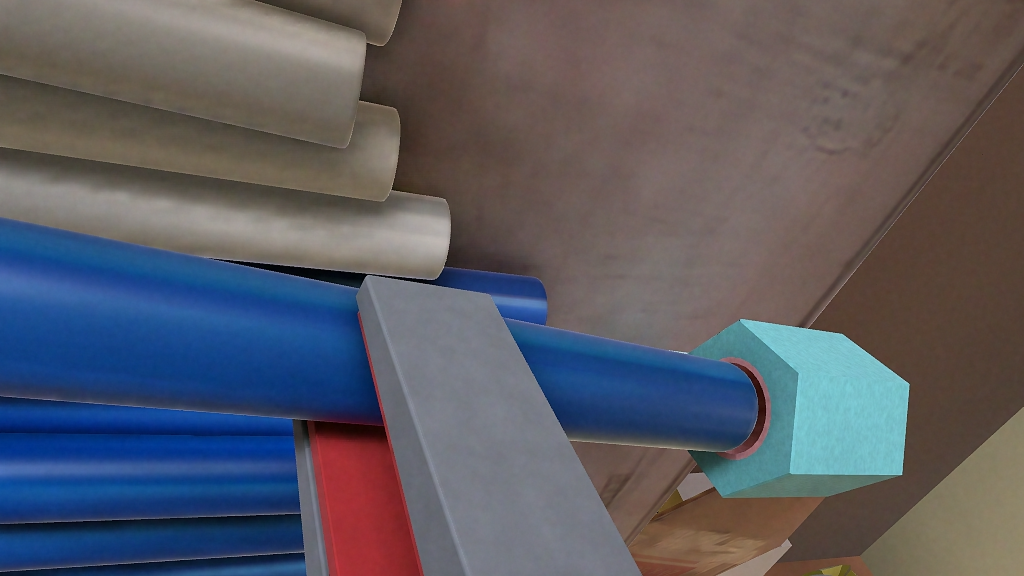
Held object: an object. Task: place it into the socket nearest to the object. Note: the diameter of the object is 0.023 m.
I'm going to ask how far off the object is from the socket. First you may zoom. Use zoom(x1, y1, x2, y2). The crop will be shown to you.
zoom(520, 190, 870, 540)
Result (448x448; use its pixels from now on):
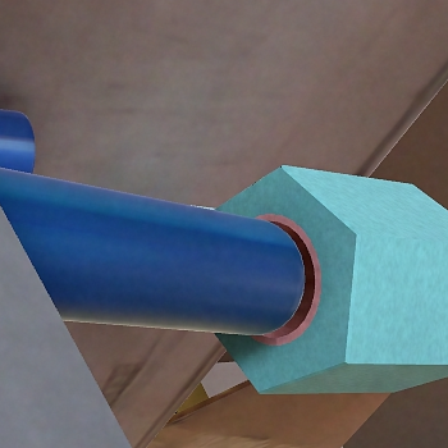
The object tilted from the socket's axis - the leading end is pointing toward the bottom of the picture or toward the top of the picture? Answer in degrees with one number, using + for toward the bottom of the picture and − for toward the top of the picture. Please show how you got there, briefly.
Leading end at x=256, y=276
50 mm back along its center line: x=65, y=250
If it were straight, that would be at x=40, y=262
The difference has a component of 13.3 px toward the top of the picture
At about 5.89 px/mm, that's 13.3 / 5.89 = 2.3 mm
Its tail end leans asin(2.3 / 50) = 3° that way, so its leading end points toward the bottom of the picture
So: +3
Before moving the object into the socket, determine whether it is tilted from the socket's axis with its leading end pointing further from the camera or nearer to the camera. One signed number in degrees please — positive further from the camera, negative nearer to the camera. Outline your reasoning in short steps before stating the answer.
Leading end at x=256, y=276
50 mm back along its center line: x=65, y=250
If it were straight, that would be at x=40, y=262
The difference has a component of 21.0 px nearer to the camera
At about 2.91 px/mm, that's 21.0 / 2.91 = 7.2 mm
Its tail end leans asin(7.2 / 50) = 8° that way, so its leading end points further from the camera
So: +8
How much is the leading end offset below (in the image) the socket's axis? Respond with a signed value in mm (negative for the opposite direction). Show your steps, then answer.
Leading end at x=256, y=276, socket at x=269, y=278
Gap along the axis ≈ 5.1 mm
Pushed straight in, it lands at x=275, y=278
Its miss has a component of 0.8 px toward the top of the picture
Scale that way ≈ 4.93 px/mm
Offset = 0.8 / 4.93 = 0.2 mm
So: -0.2
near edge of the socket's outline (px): x=315, y=281
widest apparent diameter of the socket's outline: 116 px
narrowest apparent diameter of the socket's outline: 85 px
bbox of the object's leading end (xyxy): [211, 220, 307, 335]
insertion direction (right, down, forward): [0.90, 0.13, 0.41]
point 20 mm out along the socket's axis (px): x=192, y=273
